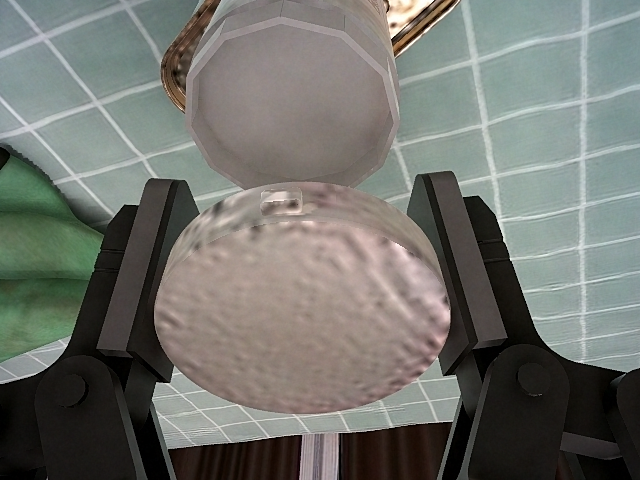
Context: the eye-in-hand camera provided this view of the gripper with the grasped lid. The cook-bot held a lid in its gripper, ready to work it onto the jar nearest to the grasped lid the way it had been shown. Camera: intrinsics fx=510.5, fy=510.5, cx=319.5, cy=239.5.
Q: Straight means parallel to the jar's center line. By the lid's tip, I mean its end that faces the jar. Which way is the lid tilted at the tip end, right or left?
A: Left
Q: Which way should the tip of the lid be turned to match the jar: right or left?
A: Right
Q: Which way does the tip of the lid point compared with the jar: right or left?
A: Left
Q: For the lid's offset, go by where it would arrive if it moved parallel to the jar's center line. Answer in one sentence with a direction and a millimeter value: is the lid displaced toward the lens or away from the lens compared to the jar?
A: It is displaced 15.1 mm away from the lens.
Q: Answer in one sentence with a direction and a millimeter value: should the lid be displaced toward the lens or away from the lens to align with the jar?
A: It should be displaced 15.1 mm toward the lens.
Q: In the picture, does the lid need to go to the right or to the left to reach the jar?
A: It needs to go to the left.
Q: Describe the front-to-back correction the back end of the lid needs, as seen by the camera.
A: Leaning away from the camera
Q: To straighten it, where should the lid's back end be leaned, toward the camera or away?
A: It should be leaned away from the camera.
